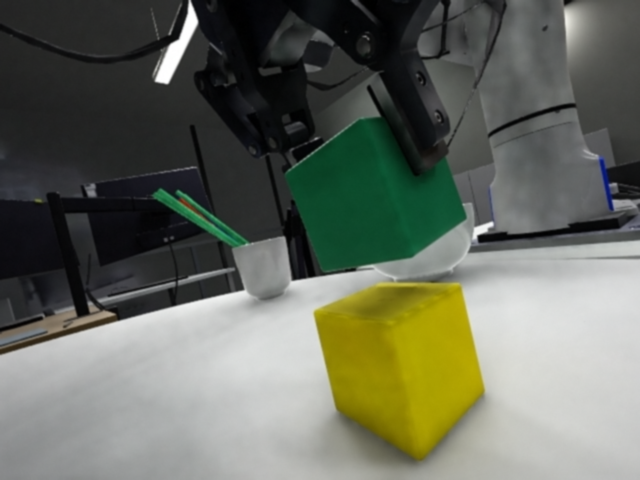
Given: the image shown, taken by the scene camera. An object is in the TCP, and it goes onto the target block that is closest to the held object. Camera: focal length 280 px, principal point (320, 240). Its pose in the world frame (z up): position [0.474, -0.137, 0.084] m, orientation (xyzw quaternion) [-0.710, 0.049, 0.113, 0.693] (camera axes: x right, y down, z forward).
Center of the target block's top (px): (383, 296)
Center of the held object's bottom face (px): (393, 247)
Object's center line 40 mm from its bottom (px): (362, 164)
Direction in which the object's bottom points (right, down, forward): [0.36, 0.93, 0.05]
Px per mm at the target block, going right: 2.2
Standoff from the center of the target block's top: 21.3 mm
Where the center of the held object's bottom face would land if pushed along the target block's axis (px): (403, 292)
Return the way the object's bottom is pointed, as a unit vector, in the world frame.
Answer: [0.14, 0.05, -0.99]
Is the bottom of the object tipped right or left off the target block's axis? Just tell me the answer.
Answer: Right
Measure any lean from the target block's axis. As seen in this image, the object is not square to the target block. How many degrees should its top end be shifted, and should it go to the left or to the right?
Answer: 7.4 degrees, to the right
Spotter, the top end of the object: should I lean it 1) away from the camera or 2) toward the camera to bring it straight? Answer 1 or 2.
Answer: 1
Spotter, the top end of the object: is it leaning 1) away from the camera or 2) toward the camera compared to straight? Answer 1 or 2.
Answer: 2
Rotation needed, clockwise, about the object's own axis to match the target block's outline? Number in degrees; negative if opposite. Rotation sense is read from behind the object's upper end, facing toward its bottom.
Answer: 4.6
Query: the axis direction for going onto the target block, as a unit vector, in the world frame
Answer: [0.00, 0.00, -1.00]
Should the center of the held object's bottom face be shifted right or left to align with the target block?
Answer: Left
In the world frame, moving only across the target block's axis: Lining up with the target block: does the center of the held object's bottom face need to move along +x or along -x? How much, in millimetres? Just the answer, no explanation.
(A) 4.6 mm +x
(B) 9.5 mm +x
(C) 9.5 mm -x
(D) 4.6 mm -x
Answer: C
